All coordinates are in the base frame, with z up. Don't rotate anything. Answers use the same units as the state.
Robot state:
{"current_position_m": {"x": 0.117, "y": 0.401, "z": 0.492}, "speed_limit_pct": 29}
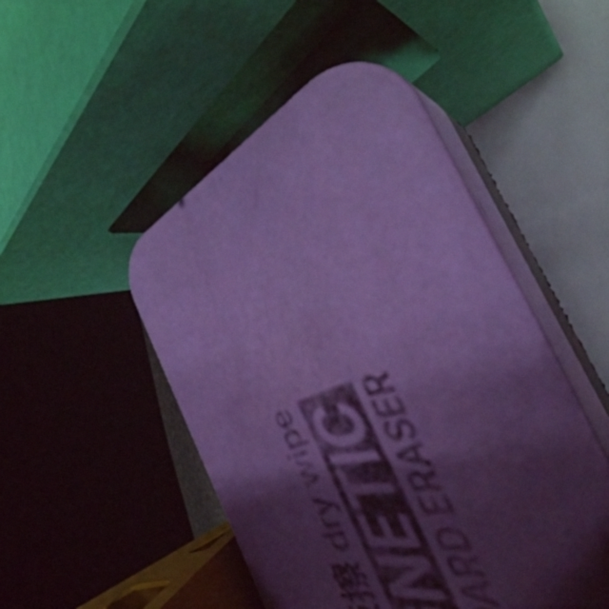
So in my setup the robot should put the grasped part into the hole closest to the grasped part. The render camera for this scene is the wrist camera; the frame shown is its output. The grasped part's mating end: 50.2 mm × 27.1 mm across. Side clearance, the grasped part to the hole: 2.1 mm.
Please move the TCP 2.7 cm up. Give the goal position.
{"x": 0.117, "y": 0.401, "z": 0.519}
